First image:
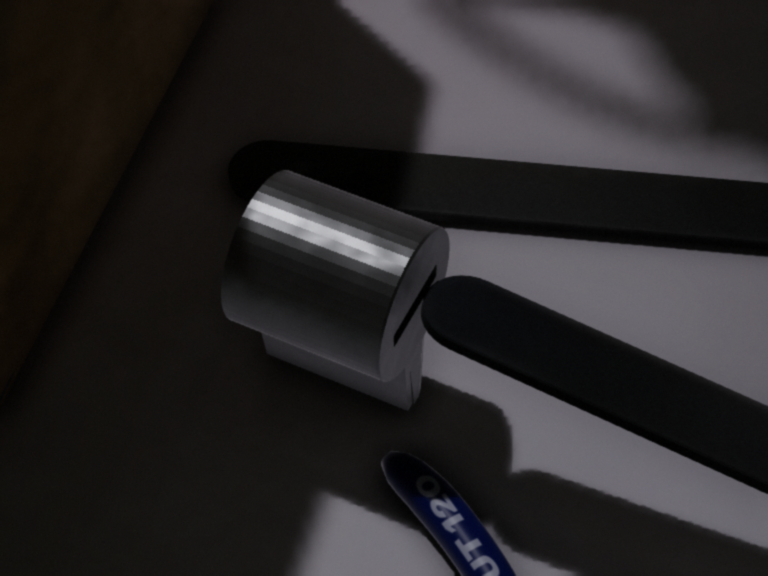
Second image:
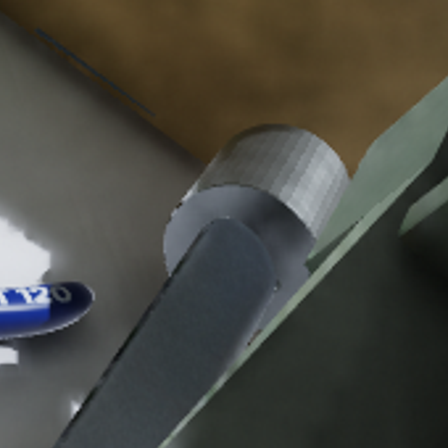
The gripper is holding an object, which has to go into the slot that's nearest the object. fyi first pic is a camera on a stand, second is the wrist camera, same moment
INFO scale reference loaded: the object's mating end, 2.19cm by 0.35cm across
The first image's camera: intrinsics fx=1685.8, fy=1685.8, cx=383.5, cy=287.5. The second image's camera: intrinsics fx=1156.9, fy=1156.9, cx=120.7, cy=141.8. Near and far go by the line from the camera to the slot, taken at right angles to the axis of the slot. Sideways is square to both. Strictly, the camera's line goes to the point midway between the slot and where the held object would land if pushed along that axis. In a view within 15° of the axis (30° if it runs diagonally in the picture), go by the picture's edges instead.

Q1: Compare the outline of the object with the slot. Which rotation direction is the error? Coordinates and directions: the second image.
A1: Clockwise
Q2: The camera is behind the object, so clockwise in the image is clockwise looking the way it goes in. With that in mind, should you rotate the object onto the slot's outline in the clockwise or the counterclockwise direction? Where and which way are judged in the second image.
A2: Rotate it in the counterclockwise direction.
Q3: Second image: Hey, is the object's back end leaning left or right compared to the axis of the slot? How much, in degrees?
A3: left, 1°
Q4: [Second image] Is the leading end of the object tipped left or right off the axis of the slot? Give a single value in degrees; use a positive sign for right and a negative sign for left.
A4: 1
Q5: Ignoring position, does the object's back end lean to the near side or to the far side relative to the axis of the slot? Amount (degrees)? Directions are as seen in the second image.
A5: far side, 7°
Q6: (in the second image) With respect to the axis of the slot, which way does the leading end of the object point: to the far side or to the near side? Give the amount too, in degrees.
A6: near side, 7°
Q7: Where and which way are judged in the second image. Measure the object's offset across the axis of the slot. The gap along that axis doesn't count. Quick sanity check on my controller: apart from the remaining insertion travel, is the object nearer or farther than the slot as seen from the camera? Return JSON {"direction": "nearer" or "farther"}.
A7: {"direction": "nearer"}
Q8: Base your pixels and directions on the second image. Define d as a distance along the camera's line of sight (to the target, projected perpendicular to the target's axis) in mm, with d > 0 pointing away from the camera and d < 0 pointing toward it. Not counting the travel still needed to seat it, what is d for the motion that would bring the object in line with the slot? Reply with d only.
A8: 8.6
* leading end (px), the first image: [425, 295]
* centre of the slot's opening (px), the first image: [415, 305]
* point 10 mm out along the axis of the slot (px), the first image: [454, 320]
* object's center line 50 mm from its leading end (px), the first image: [626, 385]
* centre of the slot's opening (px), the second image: [240, 259]
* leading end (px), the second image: [252, 238]
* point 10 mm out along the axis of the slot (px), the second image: [229, 278]
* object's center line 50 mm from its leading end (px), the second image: [173, 367]
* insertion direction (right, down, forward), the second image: [0.35, -0.35, 0.87]
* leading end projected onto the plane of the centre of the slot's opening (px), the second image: [256, 231]
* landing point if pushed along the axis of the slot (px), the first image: [411, 289]
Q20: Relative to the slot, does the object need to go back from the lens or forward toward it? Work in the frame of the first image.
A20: Back from the lens, 8.1 mm.
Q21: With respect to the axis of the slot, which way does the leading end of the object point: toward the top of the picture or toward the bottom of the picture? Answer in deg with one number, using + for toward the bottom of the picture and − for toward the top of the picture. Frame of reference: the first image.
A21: -3
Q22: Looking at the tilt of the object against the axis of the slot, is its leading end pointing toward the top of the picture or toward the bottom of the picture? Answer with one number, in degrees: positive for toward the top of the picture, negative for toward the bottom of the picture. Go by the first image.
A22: 3
